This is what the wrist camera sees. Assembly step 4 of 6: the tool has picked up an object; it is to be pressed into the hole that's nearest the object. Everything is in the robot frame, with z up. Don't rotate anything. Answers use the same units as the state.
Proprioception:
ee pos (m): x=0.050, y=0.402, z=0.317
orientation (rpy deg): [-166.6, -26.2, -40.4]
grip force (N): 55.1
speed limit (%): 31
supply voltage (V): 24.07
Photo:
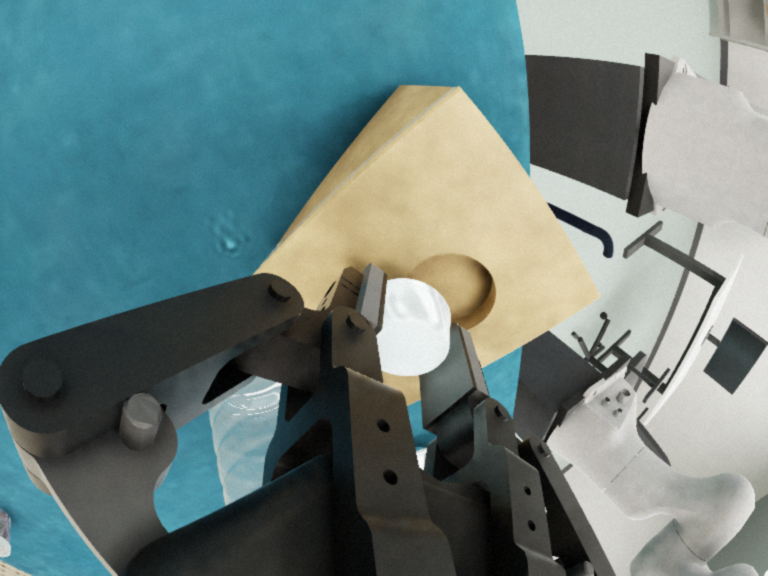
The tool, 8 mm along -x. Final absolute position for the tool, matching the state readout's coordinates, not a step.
x=0.042, y=0.402, z=0.317
